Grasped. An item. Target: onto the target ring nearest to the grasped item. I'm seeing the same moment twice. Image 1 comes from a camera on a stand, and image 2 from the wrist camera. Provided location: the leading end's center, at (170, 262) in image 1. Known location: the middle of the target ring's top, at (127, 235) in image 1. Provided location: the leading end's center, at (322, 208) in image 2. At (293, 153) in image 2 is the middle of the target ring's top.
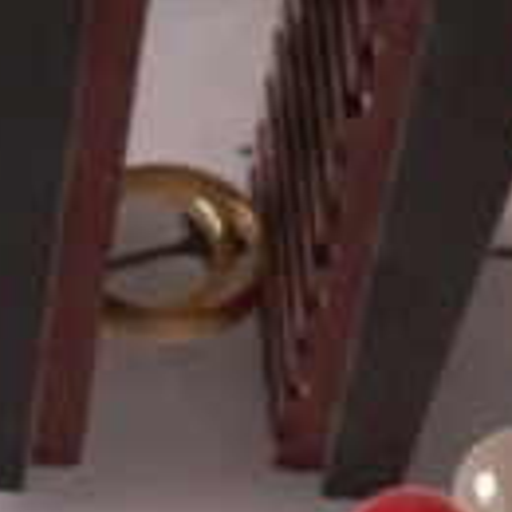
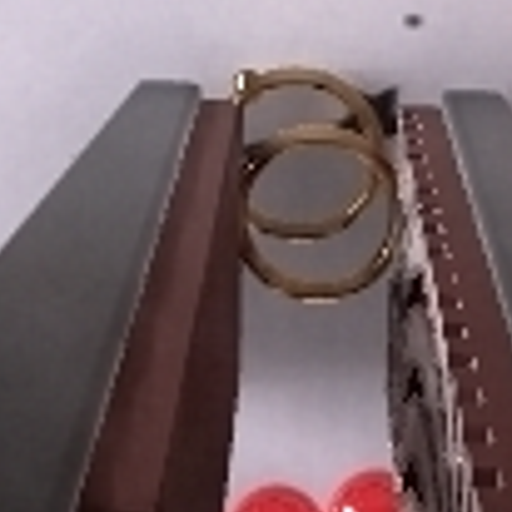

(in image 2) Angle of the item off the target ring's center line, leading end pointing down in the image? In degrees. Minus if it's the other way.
-1

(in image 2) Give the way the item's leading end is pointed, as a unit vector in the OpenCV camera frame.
[-0.02, -0.40, 0.92]

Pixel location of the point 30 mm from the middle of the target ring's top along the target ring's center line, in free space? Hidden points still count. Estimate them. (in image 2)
(250, 274)

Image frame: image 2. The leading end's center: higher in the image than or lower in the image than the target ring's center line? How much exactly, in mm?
3.5 mm lower

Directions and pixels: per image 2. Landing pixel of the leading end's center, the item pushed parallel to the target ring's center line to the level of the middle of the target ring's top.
(324, 202)

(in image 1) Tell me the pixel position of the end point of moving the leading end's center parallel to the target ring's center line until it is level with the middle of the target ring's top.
(169, 279)

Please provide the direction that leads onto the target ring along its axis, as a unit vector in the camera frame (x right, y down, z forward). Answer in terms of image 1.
[0.01, 0.66, 0.75]

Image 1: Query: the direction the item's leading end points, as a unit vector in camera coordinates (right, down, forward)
[-0.06, 0.66, 0.75]

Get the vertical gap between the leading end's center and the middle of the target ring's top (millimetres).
1.6

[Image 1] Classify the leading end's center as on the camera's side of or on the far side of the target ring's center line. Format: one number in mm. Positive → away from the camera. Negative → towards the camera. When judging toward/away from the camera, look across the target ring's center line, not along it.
-3.2

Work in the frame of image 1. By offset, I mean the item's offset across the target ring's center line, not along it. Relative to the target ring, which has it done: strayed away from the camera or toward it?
toward
